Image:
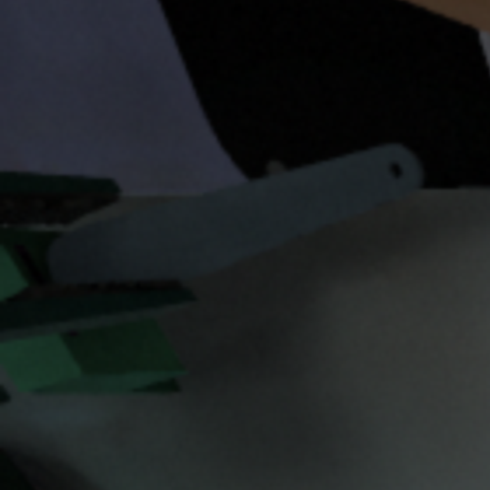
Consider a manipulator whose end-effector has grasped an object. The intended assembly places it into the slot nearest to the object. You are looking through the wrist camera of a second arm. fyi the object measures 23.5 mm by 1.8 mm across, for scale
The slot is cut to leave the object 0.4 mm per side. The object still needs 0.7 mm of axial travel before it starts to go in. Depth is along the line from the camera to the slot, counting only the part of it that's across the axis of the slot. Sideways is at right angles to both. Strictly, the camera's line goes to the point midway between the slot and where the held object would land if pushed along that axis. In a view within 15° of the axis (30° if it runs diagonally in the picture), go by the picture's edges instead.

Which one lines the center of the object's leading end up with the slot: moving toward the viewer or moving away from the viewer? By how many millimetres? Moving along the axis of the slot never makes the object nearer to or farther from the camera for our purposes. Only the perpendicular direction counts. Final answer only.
Toward, 5 mm

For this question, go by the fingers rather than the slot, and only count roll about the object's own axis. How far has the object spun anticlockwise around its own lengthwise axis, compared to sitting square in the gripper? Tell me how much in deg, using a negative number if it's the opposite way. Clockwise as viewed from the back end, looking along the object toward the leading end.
-7.1
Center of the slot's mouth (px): [46, 291]
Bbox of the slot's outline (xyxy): [18, 252, 74, 328]
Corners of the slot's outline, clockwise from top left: [18, 252], [27, 252], [74, 328], [66, 328]
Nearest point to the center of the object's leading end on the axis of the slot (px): [48, 290]
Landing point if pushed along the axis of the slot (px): [56, 281]
